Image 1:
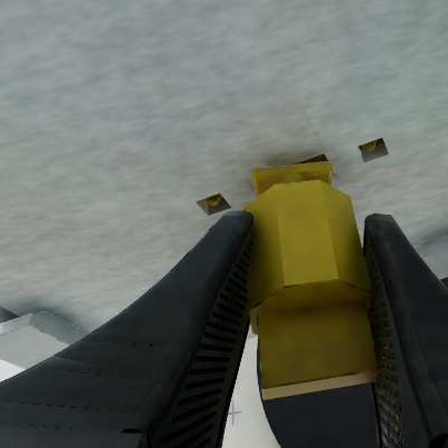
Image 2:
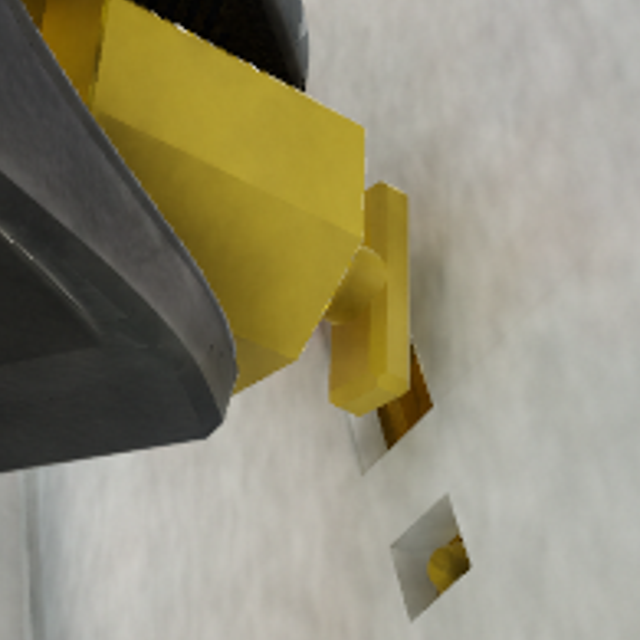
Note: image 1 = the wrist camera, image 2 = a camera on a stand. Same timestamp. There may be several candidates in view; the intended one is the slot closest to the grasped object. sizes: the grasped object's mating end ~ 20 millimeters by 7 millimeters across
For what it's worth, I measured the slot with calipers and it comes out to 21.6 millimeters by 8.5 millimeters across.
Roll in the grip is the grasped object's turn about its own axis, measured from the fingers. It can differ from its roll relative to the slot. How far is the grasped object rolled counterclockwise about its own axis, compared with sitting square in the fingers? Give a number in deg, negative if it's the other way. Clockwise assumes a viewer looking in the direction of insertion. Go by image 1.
0

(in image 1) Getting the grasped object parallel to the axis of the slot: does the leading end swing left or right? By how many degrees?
0 degrees

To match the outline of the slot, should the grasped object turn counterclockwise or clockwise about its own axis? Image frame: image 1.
counterclockwise

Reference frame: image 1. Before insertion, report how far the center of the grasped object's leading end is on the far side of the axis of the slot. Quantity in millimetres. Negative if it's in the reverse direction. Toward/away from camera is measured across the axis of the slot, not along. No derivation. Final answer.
-6.2

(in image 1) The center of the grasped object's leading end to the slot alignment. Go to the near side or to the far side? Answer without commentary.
far side
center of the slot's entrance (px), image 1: (292, 178)
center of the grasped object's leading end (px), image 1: (291, 171)
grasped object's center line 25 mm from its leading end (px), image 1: (303, 256)
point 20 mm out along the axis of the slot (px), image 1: (300, 241)
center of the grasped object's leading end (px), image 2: (389, 303)
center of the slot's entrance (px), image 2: (366, 344)
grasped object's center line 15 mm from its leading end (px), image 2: (253, 240)
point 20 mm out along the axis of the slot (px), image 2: (188, 262)
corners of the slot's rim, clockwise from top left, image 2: (371, 232), (427, 403), (359, 469), (312, 293)
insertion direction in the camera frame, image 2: [0.74, 0.45, 0.50]
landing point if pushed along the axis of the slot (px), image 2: (413, 315)
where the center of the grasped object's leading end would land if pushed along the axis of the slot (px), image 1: (290, 162)

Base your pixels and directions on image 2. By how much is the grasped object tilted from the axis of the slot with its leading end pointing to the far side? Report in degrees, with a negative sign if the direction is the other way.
-1

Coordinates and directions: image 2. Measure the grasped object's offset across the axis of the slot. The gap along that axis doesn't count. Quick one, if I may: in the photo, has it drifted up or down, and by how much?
Up, 4.1 mm

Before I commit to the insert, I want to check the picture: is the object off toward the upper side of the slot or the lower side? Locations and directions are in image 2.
It's off toward the upper side in the picture.

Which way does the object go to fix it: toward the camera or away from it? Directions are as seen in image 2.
Away from the camera, 4.7 mm.
